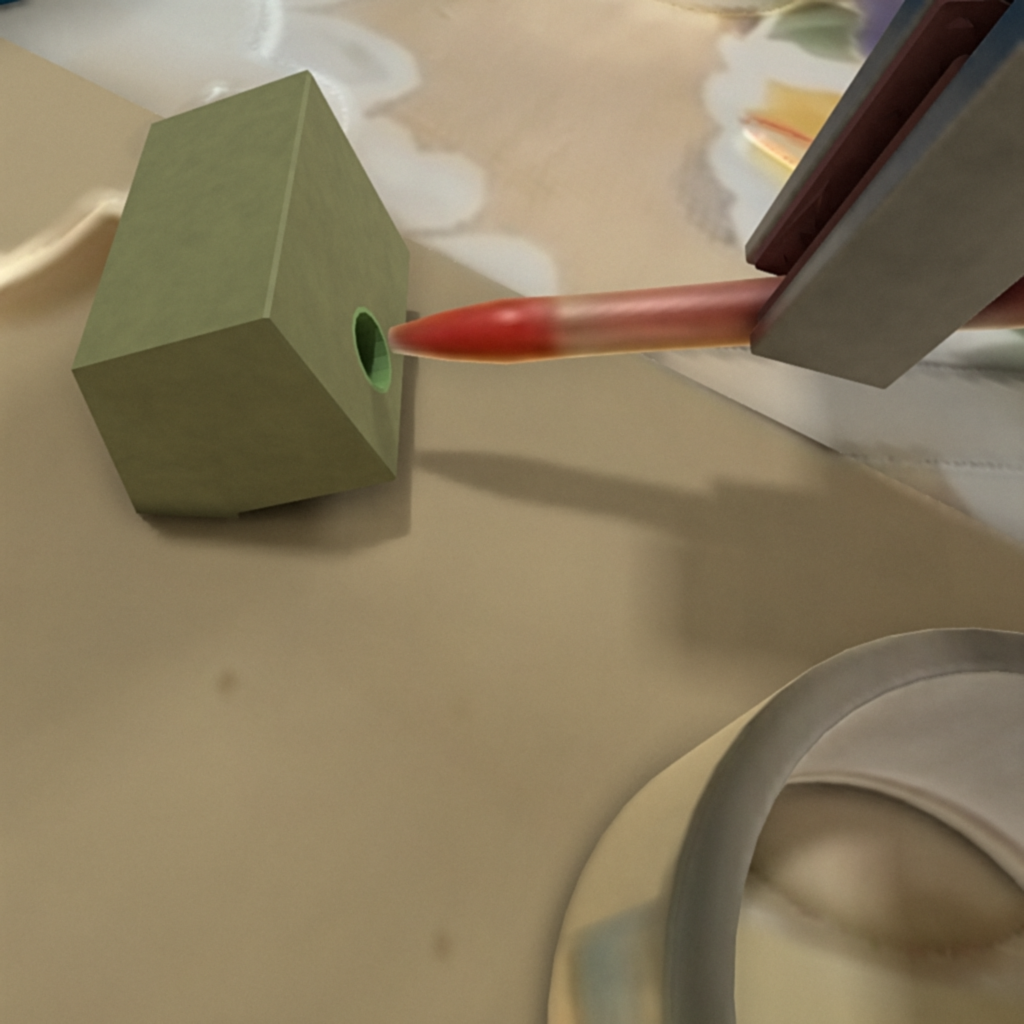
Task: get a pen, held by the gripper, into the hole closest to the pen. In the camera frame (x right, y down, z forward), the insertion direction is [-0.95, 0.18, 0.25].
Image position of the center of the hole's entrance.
[372, 350]

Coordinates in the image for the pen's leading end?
[392, 340]

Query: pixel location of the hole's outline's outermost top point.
[362, 311]

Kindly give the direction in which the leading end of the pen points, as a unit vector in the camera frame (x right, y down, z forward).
[-0.97, 0.03, 0.24]

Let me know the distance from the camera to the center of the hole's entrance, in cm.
15.2 cm

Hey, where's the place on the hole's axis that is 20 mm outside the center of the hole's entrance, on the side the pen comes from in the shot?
[482, 323]

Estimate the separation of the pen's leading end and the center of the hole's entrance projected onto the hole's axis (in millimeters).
4.3 mm

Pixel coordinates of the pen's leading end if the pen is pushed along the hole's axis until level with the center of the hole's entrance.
[370, 345]

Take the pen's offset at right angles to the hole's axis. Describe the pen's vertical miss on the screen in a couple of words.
Too far up

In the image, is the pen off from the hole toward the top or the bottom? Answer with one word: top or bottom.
top

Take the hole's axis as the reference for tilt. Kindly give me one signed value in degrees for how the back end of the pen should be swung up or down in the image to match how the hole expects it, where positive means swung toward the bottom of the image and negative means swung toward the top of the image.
-8.7°

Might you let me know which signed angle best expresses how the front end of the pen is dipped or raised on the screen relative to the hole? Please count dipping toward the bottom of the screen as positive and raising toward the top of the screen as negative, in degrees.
-8.7°
